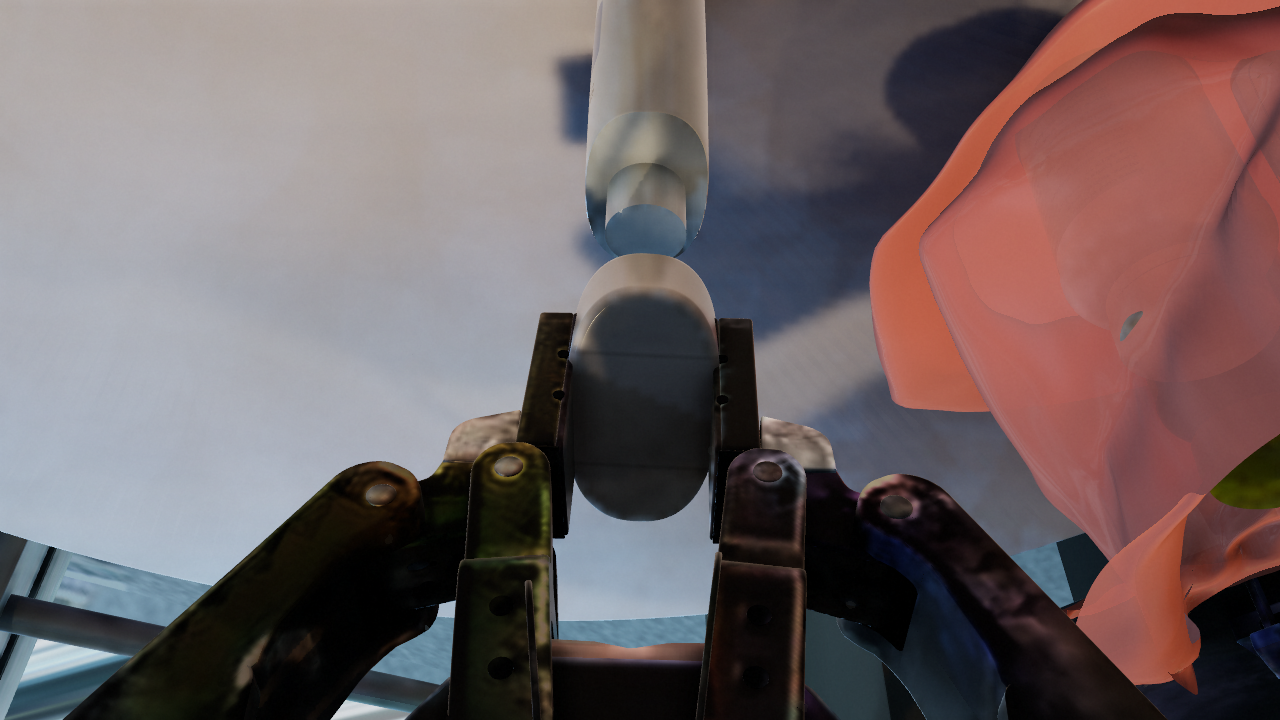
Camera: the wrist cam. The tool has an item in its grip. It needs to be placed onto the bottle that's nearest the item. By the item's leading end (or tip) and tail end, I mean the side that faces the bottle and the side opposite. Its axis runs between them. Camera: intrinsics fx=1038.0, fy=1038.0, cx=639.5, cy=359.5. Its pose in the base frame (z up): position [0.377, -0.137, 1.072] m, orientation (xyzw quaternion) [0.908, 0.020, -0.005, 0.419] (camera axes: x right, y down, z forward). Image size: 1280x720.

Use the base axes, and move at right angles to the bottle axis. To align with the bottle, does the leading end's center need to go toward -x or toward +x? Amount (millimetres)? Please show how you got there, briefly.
Move to the right ≈ -0.4 mm, along [1.00, 0.01, 0.00]
Move further from the camera ≈ 3.5 mm, along [0.01, -1.00, 0.00]
x: -0.4 × 1.0 + 3.5 × 0.01 = -0.4 mm
So: 0.4 mm -x
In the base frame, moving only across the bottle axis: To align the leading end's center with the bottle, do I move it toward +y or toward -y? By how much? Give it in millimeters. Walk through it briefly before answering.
Move to the right ≈ -0.4 mm, along [1.00, 0.01, 0.00]
Move further from the camera ≈ 3.5 mm, along [0.01, -1.00, 0.00]
y: -0.4 × 0.01 + 3.5 × -1.0 = -3.5 mm
So: 3.5 mm -y
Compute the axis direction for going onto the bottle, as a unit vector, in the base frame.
[0.00, 0.00, -1.00]
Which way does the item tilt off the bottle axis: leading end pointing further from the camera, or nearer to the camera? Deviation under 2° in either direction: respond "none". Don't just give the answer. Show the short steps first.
If it were straight, the item would be seen about 50° from end-on
It's seen about 23° from end-on
Its tail end leans 50 - 23 = 27° nearer to the camera, so its leading end points further from the camera
So: further
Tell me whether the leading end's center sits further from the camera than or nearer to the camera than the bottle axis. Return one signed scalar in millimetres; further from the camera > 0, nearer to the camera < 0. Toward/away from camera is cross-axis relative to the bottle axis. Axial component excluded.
-3.5
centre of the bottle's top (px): (645, 235)
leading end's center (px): (643, 366)
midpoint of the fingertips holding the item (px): (644, 357)
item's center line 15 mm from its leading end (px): (641, 398)
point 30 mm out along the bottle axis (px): (642, 336)
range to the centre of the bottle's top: 23.1 cm
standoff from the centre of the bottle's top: 40.9 mm
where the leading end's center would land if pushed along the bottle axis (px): (647, 223)
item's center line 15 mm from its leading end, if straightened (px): (641, 429)
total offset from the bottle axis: 3.5 mm
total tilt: 27°
